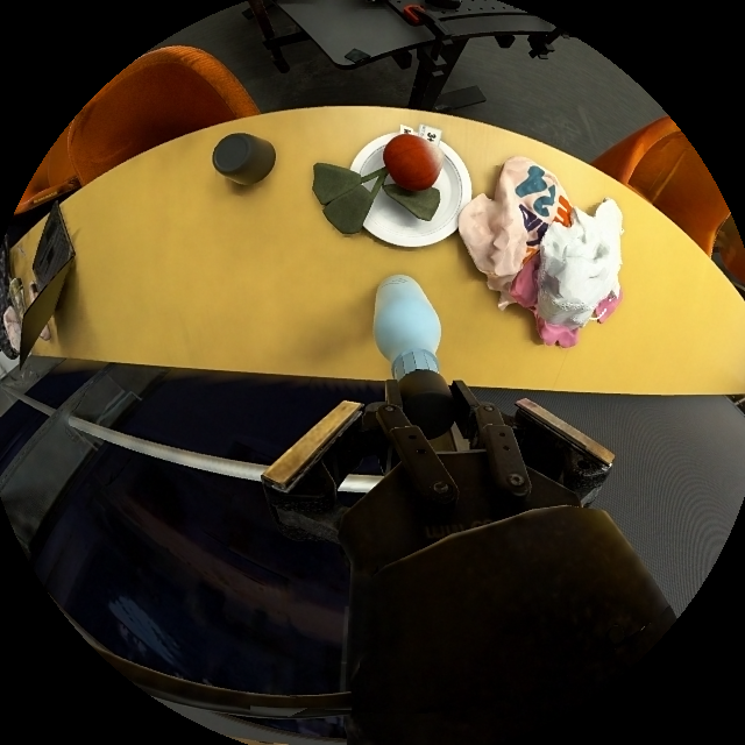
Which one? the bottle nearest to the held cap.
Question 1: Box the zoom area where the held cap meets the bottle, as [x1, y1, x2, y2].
[370, 330, 490, 450]
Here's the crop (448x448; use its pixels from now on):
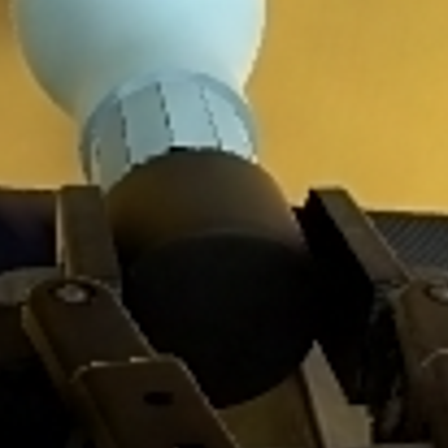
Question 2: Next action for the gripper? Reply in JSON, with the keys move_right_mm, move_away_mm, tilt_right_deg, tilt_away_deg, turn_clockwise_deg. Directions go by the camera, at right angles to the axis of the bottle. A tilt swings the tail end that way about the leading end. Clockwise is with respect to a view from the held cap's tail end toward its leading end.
{"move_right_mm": -0.2, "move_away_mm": -1.8, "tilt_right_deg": -2, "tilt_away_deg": 4, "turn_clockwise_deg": 0}
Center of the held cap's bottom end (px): (190, 240)
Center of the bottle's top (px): (185, 221)
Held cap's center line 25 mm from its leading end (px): (213, 321)
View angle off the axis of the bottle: 36°
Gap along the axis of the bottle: 4 mm
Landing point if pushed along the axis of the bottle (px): (188, 228)
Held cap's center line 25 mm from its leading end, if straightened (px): (210, 331)
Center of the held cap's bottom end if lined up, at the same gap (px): (187, 233)
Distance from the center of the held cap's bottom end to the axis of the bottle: 2 mm
